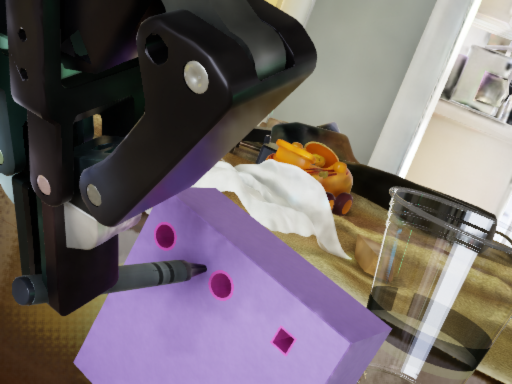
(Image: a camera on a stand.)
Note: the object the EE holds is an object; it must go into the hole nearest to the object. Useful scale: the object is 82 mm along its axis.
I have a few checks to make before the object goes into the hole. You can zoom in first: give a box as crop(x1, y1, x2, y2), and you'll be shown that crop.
crop(110, 190, 240, 320)
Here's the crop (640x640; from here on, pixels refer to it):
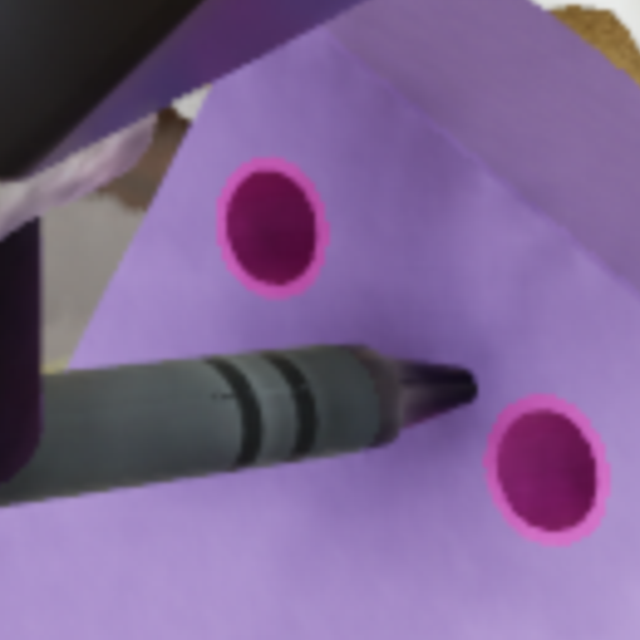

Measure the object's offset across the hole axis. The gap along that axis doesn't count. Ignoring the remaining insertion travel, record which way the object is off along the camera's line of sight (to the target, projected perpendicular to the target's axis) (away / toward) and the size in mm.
Away, 6 mm

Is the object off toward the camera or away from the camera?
away from the camera

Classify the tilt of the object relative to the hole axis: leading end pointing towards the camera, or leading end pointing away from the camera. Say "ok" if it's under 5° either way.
ok

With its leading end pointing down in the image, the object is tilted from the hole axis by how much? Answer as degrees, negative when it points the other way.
-1

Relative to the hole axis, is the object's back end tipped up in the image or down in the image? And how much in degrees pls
1° down

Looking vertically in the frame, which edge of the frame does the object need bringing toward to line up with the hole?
The bottom edge

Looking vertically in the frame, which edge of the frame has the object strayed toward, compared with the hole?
The top edge

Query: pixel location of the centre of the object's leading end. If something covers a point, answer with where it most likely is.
(466, 384)

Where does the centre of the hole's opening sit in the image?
(546, 472)

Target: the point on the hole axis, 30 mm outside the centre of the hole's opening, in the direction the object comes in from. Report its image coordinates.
(280, 514)

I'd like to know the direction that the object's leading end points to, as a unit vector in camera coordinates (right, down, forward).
[0.55, 0.00, 0.83]

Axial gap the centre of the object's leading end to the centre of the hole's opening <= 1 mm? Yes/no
Yes

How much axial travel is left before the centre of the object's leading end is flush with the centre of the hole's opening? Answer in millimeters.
0 mm

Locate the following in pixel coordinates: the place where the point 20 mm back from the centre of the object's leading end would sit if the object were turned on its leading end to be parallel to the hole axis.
(292, 405)

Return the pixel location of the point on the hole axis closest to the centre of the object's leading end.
(545, 472)
